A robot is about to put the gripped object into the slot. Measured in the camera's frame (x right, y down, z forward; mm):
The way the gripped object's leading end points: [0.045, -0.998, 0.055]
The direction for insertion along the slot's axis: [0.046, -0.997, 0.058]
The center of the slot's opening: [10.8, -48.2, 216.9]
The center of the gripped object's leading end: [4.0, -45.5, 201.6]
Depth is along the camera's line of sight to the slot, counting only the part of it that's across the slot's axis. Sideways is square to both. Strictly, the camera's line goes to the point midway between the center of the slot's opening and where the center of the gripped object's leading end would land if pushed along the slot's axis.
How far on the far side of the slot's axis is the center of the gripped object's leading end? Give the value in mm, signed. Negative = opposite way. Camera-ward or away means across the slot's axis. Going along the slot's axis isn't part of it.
-15.3
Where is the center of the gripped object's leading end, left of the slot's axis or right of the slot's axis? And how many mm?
Left, 6.3 mm
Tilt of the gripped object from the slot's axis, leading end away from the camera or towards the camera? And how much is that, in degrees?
0°
